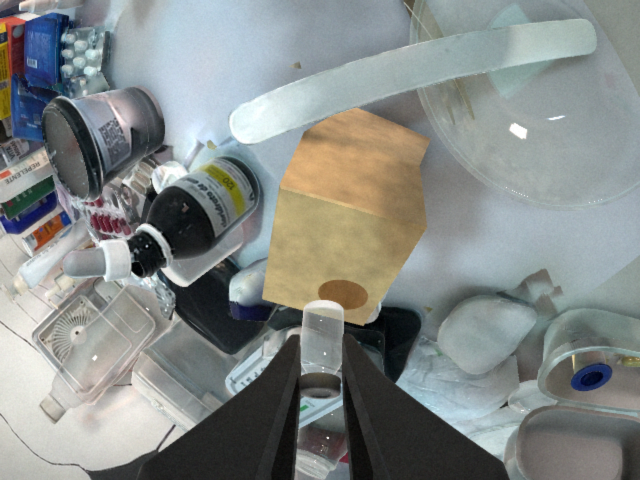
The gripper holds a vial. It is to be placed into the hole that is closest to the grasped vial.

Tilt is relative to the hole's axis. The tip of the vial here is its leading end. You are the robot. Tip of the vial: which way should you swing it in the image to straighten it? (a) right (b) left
a

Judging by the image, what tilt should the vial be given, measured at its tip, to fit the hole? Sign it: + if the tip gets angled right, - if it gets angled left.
7°

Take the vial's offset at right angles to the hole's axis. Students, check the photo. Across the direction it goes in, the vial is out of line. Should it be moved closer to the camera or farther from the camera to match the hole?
Farther

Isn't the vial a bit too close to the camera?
Yes

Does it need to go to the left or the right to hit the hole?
right
